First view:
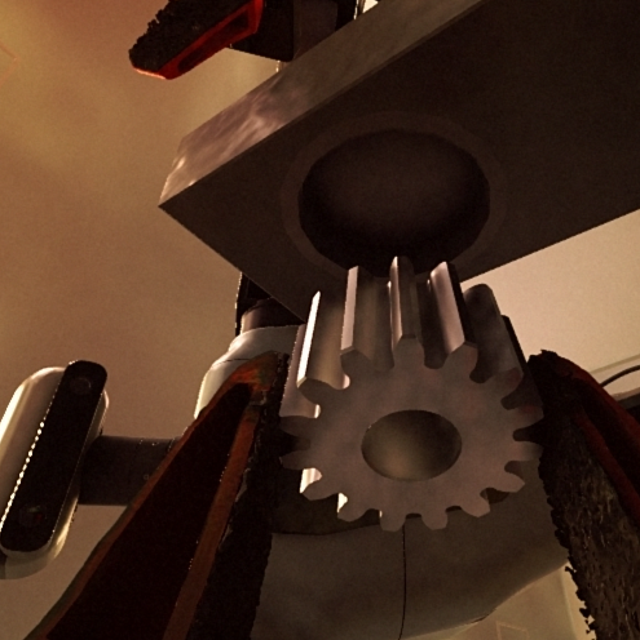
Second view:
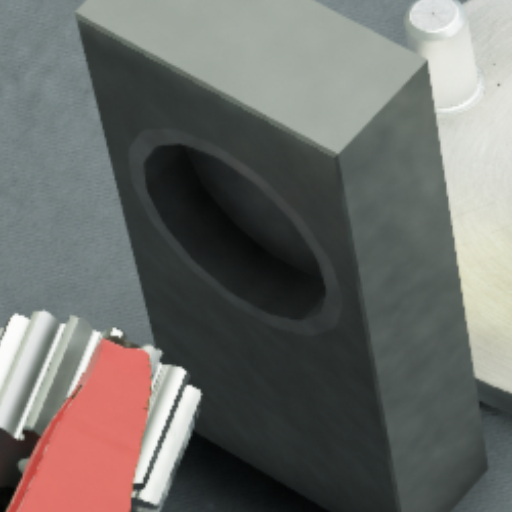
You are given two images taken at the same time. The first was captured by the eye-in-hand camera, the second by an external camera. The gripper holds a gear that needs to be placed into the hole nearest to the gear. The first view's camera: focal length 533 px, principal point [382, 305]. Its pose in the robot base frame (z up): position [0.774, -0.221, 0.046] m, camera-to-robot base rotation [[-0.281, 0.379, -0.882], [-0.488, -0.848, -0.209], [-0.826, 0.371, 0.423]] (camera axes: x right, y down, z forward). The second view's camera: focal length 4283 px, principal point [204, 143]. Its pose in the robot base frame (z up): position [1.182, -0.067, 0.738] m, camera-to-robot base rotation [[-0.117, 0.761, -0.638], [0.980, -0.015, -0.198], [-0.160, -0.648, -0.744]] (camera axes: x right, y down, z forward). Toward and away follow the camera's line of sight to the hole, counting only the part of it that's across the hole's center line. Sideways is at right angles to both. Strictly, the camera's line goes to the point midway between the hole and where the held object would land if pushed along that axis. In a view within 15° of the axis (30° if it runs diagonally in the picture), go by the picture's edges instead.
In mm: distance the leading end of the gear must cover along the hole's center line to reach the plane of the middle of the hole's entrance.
40.1 mm
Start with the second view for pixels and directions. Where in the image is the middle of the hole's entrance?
[234, 232]
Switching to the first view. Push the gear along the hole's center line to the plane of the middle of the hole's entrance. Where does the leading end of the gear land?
[395, 215]
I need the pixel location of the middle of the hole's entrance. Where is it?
[394, 213]
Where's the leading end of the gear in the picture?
[404, 351]
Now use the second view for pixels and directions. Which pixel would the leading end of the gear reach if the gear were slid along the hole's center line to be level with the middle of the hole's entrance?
[230, 230]
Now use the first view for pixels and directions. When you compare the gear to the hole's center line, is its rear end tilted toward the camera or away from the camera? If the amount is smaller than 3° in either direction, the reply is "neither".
toward
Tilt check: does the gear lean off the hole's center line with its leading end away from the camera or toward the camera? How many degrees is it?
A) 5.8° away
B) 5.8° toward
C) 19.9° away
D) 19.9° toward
C
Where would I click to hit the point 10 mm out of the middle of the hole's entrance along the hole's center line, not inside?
[395, 242]
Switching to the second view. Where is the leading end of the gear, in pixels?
[102, 365]
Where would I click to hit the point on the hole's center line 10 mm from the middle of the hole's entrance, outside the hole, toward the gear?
[202, 265]
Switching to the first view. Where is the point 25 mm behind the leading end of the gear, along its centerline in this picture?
[411, 446]
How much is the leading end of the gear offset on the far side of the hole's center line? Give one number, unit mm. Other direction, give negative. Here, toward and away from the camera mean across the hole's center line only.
0.7
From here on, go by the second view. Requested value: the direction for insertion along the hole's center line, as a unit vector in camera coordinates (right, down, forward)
[0.63, -0.65, 0.43]
